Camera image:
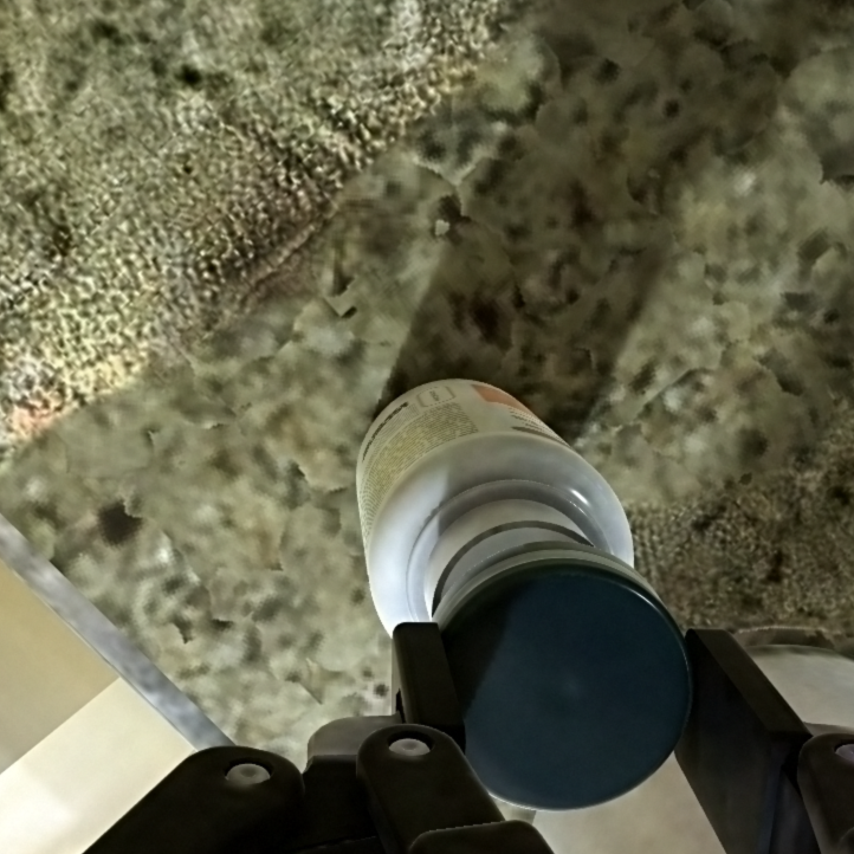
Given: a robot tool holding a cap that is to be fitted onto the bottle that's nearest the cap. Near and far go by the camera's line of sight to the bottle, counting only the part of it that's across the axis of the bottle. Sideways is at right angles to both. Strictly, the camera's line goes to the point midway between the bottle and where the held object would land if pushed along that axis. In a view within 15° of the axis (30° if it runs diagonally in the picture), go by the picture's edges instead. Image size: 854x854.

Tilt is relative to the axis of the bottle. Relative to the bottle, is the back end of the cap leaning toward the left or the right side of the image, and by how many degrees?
Toward the left side, 3 degrees
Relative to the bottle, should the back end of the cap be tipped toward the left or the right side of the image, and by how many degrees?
Toward the right side, 3 degrees
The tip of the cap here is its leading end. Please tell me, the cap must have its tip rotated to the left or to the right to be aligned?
To the left.
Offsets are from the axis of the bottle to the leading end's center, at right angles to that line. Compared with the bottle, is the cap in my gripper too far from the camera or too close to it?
It's too far from the camera.
